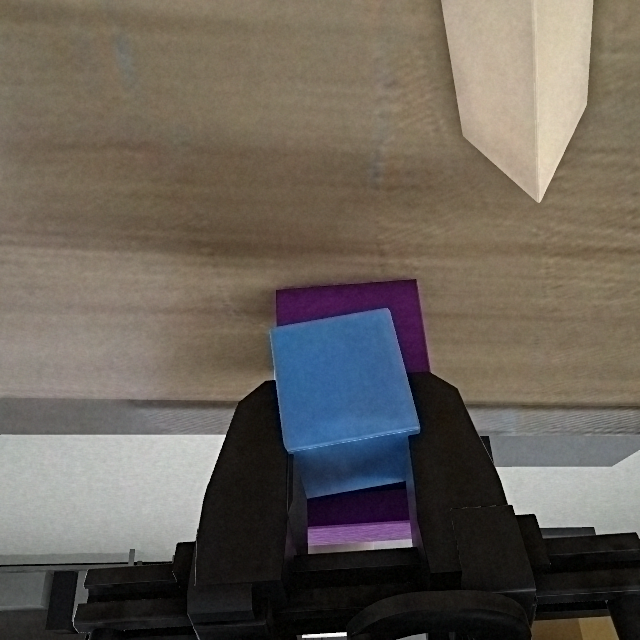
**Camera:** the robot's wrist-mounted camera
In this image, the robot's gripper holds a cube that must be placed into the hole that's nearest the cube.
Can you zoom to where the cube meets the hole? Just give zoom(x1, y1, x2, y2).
zoom(210, 310, 490, 590)
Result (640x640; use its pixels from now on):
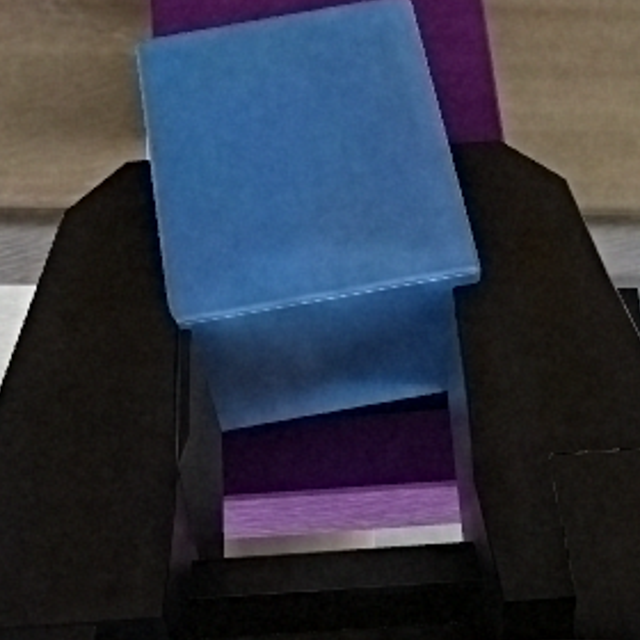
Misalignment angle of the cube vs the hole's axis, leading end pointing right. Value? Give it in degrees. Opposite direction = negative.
1.4
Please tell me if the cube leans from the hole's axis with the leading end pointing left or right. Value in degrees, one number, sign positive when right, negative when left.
1.4
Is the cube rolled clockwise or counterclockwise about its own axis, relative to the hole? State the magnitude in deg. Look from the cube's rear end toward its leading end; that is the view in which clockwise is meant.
counterclockwise, 5.9°
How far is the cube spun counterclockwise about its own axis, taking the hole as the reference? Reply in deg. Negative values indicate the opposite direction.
5.9
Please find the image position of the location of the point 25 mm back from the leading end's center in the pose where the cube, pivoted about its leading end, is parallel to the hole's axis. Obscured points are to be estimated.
(307, 182)
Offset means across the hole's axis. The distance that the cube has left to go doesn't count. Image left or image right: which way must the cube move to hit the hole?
Image right
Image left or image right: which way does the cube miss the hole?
Image left
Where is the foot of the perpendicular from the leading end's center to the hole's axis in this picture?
(338, 244)
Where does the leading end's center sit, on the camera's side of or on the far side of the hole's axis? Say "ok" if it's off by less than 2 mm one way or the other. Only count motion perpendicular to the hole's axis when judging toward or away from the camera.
camera's side
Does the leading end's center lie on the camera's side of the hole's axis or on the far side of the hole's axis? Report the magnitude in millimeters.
camera's side, 4 mm
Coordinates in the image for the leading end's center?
(314, 277)
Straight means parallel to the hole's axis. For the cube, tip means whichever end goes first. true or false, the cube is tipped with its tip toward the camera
true
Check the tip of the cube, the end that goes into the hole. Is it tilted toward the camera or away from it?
Toward the camera
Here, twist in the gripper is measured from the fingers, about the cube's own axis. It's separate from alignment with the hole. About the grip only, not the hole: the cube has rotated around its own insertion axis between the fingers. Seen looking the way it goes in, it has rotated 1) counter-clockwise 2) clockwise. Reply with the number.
1
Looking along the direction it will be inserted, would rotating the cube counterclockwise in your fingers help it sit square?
No
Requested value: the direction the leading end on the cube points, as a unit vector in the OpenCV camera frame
[0.09, 0.56, 0.82]
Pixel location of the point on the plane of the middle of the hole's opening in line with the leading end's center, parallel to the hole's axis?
(316, 313)
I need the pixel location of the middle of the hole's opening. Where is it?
(339, 282)
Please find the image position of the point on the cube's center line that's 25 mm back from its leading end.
(299, 165)
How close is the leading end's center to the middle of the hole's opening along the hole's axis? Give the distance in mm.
12 mm
